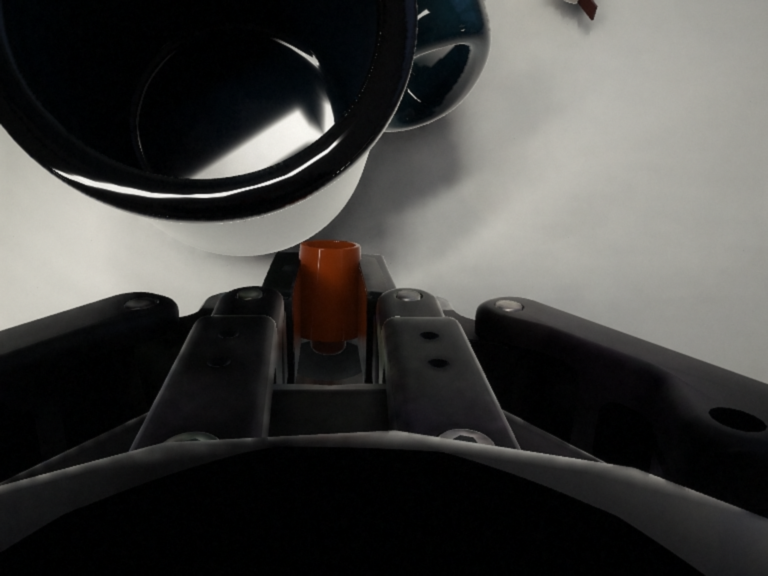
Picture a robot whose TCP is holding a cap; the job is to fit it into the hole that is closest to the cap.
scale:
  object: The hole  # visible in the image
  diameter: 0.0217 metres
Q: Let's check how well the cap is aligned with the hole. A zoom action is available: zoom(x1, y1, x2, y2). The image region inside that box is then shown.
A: zoom(230, 210, 460, 440)
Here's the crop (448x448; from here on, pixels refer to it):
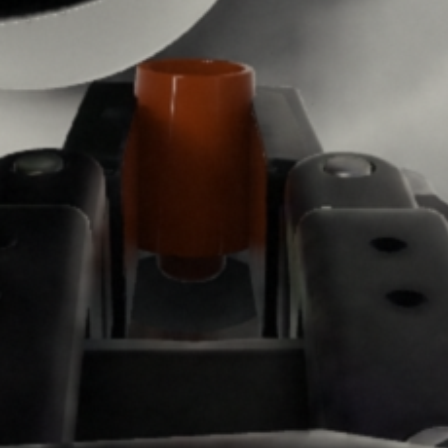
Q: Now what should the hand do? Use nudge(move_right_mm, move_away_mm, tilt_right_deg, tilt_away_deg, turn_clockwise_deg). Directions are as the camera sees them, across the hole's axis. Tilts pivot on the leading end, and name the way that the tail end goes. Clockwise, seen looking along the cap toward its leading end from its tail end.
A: nudge(0.0, -1.5, 1, -10, 0)
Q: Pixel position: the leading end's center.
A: (191, 273)
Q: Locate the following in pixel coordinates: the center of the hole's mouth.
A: (190, 289)
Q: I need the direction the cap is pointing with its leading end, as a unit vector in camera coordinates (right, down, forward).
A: [-0.04, 0.97, 0.22]
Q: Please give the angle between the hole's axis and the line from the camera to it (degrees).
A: 60 degrees
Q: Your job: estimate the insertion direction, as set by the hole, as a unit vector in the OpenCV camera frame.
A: [-0.07, 0.92, 0.39]
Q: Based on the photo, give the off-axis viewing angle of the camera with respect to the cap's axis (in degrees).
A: 71 degrees
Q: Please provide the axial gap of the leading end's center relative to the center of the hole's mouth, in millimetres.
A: 2 mm
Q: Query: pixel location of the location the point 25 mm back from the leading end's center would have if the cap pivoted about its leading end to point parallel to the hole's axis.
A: (196, 101)
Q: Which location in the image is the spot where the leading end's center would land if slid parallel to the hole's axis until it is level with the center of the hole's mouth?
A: (190, 283)
